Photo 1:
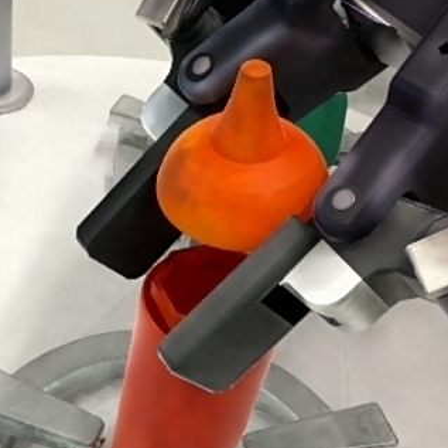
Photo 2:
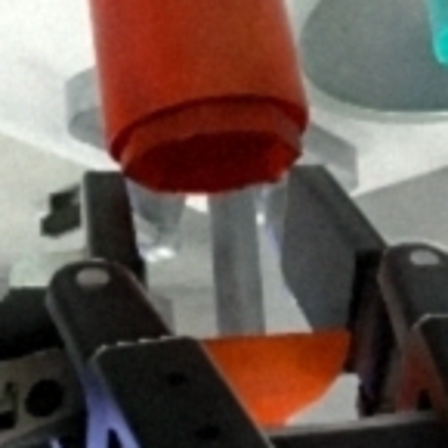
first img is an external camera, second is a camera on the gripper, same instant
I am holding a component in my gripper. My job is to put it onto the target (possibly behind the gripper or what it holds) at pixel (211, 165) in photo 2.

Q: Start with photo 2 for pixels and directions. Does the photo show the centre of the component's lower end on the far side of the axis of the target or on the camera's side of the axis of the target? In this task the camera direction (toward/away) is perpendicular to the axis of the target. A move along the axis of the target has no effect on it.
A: Far side
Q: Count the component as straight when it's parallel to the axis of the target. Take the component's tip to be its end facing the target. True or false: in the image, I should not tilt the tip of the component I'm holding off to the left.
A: False
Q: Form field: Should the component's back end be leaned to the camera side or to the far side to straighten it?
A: The back end should be leaned 8° to the camera side.
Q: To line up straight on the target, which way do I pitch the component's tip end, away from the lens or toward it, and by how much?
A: Away from the lens, 8°
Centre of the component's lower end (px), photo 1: [243, 190]
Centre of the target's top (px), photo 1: [217, 285]
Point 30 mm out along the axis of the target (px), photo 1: [241, 178]
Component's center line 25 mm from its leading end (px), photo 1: [250, 84]
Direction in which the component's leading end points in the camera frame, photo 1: [0.02, 0.66, 0.75]
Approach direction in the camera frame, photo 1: [-0.11, 0.71, 0.70]
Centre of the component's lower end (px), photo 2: [235, 338]
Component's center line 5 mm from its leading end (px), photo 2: [236, 371]
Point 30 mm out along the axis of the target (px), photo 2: [224, 349]
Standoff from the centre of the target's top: 28.4 mm
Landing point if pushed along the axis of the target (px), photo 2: [222, 165]
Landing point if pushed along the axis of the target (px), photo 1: [221, 290]
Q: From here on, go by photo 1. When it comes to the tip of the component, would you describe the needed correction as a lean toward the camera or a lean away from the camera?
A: Toward
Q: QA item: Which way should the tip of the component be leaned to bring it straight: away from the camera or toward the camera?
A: The tip should be leaned 5° toward the camera.
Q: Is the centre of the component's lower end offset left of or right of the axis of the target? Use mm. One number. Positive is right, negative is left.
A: 1.0
